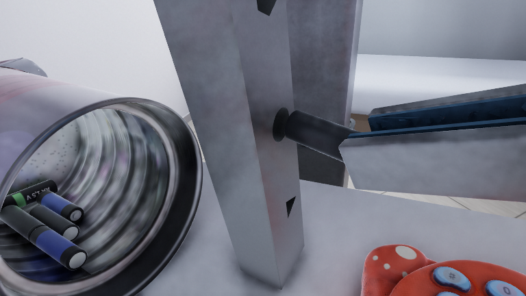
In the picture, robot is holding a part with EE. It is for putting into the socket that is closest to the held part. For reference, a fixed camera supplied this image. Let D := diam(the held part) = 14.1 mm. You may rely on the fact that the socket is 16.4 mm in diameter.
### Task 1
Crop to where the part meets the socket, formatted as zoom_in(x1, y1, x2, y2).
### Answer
zoom_in(240, 70, 350, 180)
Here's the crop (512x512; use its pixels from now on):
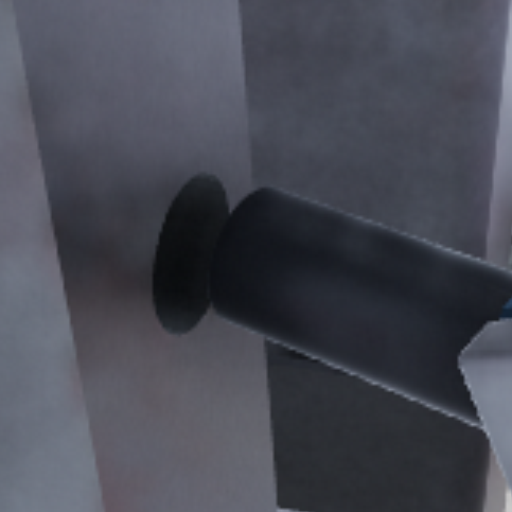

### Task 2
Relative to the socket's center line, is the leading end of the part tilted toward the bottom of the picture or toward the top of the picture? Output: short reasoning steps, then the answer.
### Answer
Leading end at [233, 247]
20 mm back along its center line: [412, 316]
If it were straight, that would be at [425, 287]
The difference has a component of 31.6 px toward the bottom of the picture
At about 10.73 px/mm, that's 31.6 / 10.73 = 2.9 mm
Its tail end leans asin(2.9 / 20) = 8° that way, so its leading end points toward the top of the picture
Answer: up

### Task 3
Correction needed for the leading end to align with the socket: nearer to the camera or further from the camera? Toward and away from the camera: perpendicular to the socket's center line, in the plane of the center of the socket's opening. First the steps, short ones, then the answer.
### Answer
Leading end at [233, 247], socket at [192, 254]
Gap along the axis ≈ 2.9 mm
Pushed straight in, it lands at [208, 242]
Its miss has a component of 12.7 px further from the camera
Scale that way ≈ 4.19 px/mm
Offset = 12.7 / 4.19 = 3.0 mm
Answer: nearer

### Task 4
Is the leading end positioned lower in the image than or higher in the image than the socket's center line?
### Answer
higher

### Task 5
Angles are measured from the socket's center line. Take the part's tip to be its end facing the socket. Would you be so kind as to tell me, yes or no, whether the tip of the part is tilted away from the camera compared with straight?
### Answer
Yes

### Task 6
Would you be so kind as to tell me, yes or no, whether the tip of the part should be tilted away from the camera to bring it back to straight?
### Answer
No
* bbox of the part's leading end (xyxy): [194, 183, 270, 310]
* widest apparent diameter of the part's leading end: 134 px
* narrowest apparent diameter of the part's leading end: 61 px
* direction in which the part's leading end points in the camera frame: [-0.79, -0.36, 0.50]
